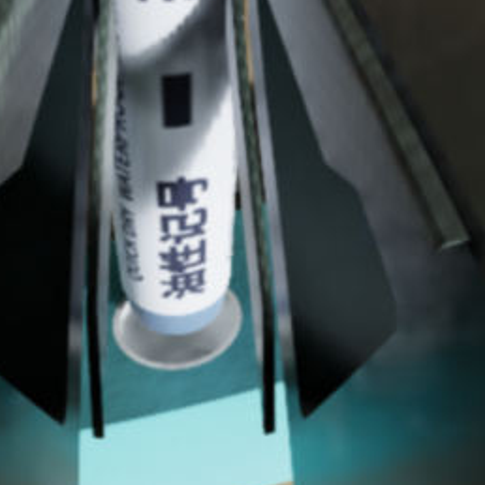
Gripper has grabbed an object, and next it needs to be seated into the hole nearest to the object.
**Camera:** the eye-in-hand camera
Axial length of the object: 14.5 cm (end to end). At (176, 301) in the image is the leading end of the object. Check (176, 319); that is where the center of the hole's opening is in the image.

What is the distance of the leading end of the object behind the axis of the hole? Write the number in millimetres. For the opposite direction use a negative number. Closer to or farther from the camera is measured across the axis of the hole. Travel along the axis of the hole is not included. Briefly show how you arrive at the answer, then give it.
Leading end at (176, 301), hole at (176, 319)
Gap along the axis ≈ 0.7 mm
Pushed straight in, it lands at (177, 304)
Its miss has a component of 14.9 px away from the viewer
Scale that way ≈ 4.93 px/mm
Offset = 14.9 / 4.93 = 3.0 mm
Final answer: +3.0
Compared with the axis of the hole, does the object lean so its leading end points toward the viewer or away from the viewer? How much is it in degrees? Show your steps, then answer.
Leading end at (176, 301)
50 mm back along its center line: (167, 76)
If it were straight, that would be at (132, 73)
The difference has a component of 7.3 px toward the viewer
At about 5.22 px/mm, that's 7.3 / 5.22 = 1.4 mm
Its rear end leans asin(1.4 / 50) = 2° that way, so its leading end points away from the viewer
Final answer: 2° away
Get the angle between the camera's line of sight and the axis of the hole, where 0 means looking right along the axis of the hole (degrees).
32
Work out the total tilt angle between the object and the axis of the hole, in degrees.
5
